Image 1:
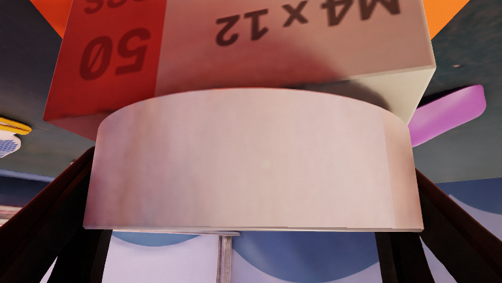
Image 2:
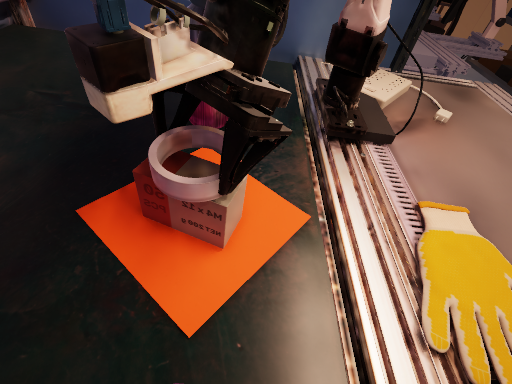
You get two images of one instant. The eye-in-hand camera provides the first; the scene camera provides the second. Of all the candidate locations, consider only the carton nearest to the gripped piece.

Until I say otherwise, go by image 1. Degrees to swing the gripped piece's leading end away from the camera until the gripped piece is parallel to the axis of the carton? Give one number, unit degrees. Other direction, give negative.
2.2

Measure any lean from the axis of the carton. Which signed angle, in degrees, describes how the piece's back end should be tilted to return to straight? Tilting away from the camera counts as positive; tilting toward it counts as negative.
-2.2°

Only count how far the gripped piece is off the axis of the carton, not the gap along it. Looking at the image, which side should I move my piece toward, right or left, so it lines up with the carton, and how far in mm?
Left, 6 mm

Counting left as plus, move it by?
6 mm

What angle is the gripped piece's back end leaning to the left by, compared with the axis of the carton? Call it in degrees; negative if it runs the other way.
-0.3
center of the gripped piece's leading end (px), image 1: (253, 149)
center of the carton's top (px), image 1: (235, 134)
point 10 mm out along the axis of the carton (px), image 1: (234, 164)
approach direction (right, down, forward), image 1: [0.01, -0.95, 0.32]
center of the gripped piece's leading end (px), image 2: (197, 169)
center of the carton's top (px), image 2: (191, 172)
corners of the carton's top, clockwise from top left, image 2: (131, 170), (162, 143), (248, 174), (227, 207)
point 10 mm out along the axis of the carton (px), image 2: (191, 165)
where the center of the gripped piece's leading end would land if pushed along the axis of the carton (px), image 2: (197, 174)
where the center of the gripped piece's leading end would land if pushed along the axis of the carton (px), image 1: (253, 132)

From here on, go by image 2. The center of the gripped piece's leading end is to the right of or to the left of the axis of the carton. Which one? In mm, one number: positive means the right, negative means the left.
6

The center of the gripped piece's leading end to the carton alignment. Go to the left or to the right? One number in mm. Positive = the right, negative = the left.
-6

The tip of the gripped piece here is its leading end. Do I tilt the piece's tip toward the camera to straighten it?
Yes.

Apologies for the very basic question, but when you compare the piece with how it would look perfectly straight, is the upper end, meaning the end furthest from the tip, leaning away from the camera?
No
